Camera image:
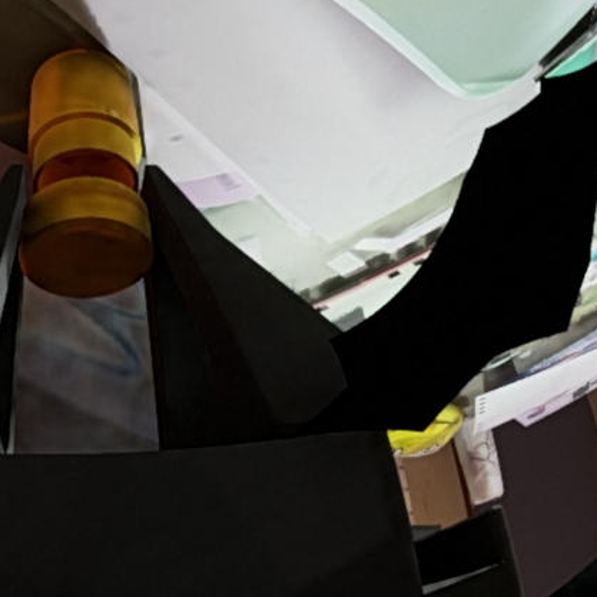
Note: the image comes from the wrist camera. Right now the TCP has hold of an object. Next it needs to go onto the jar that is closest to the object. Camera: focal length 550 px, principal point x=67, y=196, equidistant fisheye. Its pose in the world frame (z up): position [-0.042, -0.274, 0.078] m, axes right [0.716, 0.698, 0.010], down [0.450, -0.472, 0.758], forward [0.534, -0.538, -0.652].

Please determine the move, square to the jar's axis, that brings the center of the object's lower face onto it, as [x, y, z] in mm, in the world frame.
[-1.4, 2.2, 0.0]
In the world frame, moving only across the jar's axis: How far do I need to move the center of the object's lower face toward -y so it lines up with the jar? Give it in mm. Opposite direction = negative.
-2.2
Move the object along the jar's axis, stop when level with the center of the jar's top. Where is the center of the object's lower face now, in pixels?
x=83, y=193
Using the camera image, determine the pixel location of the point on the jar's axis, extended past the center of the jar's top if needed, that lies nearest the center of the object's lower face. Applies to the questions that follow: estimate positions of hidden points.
x=87, y=215
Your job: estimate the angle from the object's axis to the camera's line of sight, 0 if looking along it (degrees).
48.5°
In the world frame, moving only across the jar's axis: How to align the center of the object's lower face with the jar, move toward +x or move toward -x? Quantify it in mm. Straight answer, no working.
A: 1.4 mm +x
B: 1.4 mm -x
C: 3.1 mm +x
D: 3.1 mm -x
B
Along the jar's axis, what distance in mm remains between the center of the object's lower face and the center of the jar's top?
8.8 mm
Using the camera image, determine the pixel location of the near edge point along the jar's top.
x=84, y=147
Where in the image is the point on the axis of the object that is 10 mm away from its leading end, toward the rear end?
x=86, y=258
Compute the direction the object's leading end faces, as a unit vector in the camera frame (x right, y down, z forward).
[-0.02, -0.71, 0.70]
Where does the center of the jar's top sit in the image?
x=86, y=186
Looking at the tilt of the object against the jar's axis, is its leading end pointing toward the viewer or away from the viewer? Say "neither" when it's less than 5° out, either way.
neither
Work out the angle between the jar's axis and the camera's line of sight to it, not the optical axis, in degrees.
48.3°
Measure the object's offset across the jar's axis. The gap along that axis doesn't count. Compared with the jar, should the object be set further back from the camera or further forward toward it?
Further forward
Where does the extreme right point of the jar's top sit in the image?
x=139, y=183
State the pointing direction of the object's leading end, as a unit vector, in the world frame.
[0.04, -0.05, -1.00]
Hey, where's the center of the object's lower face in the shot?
x=84, y=223
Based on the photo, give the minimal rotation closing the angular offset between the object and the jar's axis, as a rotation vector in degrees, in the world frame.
[3, 2, 0]
